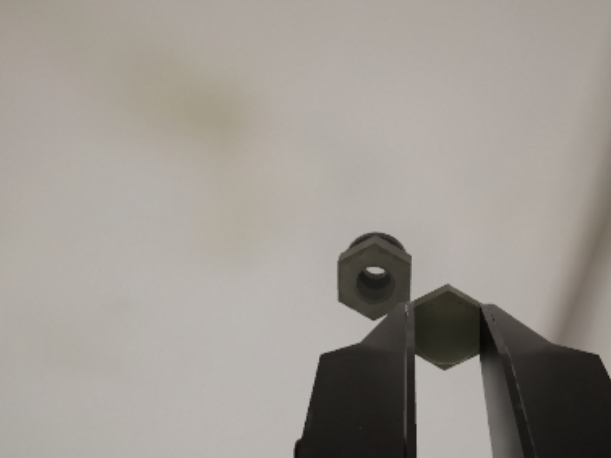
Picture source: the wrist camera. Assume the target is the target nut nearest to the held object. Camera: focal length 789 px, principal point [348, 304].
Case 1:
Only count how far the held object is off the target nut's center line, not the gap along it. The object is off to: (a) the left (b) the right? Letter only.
b

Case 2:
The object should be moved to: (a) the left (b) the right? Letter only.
a

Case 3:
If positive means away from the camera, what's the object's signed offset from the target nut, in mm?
+2 mm
